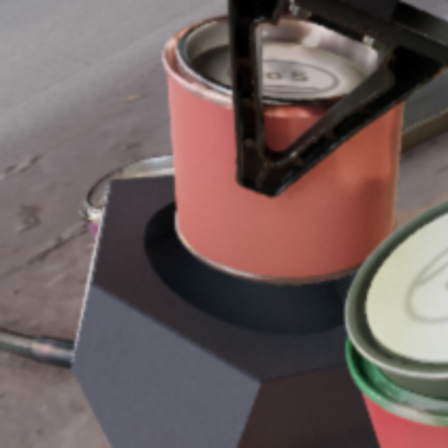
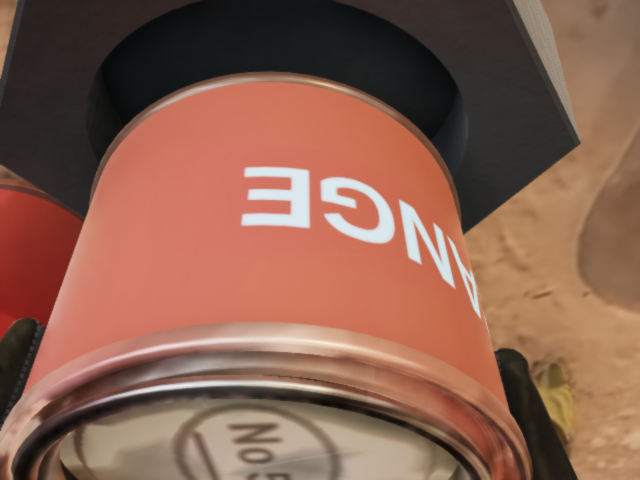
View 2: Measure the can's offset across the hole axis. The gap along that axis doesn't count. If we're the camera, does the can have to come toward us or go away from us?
toward us
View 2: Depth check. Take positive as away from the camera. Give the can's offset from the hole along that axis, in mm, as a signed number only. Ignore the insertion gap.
+5.6
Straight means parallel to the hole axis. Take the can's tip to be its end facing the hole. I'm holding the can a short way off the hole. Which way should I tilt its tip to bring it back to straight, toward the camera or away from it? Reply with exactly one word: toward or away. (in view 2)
toward
